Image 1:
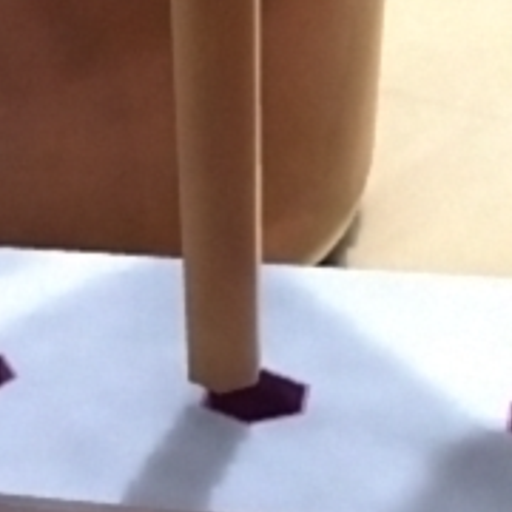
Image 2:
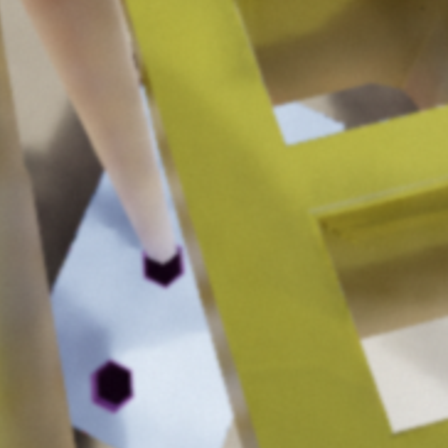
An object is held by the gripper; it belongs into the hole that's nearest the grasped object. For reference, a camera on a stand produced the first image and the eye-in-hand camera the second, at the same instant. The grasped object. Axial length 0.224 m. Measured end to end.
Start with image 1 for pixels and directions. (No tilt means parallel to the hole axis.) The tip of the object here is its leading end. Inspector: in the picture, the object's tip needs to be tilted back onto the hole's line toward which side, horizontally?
Left
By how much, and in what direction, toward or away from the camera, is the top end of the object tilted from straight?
4° toward the camera
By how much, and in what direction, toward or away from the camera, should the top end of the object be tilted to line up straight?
4° away from the camera
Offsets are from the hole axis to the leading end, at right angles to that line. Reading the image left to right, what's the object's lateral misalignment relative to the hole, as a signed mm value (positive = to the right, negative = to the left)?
-1.9 mm
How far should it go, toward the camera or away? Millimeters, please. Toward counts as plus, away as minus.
-0.9 mm
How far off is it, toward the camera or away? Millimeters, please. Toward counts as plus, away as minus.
+0.9 mm
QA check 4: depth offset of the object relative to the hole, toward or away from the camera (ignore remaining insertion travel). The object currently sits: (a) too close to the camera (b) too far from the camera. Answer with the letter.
a
